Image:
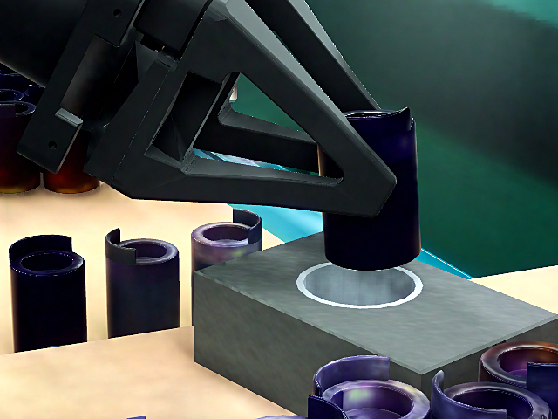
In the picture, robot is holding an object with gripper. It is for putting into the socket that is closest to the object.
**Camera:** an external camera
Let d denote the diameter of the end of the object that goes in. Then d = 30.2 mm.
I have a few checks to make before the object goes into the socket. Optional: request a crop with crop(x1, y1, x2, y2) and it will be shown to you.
crop(220, 60, 510, 350)
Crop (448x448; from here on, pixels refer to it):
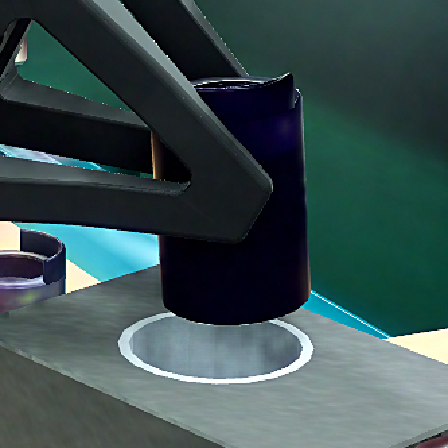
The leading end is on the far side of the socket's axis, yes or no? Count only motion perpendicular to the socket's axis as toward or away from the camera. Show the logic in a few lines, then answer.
Leading end at (236, 298), socket at (215, 344)
Gap along the axis ≈ 9.9 mm
Pushed straight in, it lands at (234, 343)
Its miss has a component of 2.4 px to the far side
Scale that way ≈ 1.85 px/mm
Offset = 2.4 / 1.85 = 1.3 mm
Final answer: yes
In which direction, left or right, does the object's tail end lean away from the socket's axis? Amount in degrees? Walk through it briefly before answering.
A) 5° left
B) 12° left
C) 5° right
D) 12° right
Leading end at (236, 298)
30 mm back along its center line: (228, 159)
If it were straight, that would be at (241, 158)
The difference has a component of 12.5 px left
At about 4.98 px/mm, that's 12.5 / 4.98 = 2.5 mm
Its tail end leans asin(2.5 / 30) = 5° that way, so its leading end points right
Final answer: A
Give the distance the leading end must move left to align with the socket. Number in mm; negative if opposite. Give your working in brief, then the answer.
Leading end at (236, 298), socket at (215, 344)
Gap along the axis ≈ 9.9 mm
Pushed straight in, it lands at (234, 343)
Its miss has a component of 19.2 px right
Scale that way ≈ 4.85 px/mm
Offset = 19.2 / 4.85 = 4.0 mm
Final answer: 4.0
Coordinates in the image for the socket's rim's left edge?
(128, 341)
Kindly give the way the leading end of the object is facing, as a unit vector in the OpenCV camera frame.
[0.07, 0.94, 0.35]
